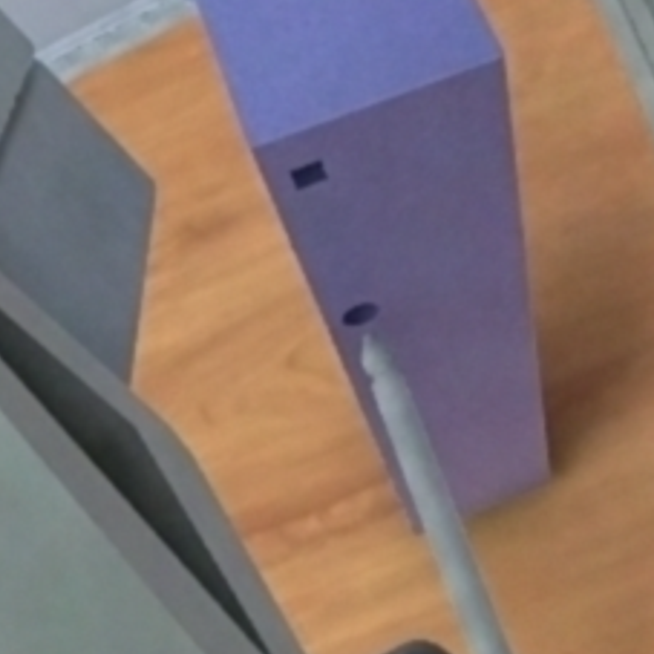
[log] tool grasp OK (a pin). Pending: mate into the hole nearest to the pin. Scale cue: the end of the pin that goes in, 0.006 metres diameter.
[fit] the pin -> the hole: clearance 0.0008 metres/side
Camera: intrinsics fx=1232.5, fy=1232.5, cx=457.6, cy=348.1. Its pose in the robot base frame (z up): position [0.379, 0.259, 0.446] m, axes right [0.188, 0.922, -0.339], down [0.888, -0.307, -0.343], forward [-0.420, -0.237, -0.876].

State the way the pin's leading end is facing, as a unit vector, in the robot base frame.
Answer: [-0.96, -0.21, -0.16]

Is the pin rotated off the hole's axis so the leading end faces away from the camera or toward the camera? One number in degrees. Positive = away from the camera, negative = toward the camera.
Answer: +9

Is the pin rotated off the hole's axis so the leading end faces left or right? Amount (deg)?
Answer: 0 degrees
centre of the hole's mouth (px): [360, 314]
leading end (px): [369, 335]
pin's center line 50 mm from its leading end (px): [456, 560]
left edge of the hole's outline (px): [341, 322]
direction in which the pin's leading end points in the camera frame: [-0.32, -0.74, 0.59]
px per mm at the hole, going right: 5.3
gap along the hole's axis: 4.9 mm
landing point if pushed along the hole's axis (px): [361, 314]
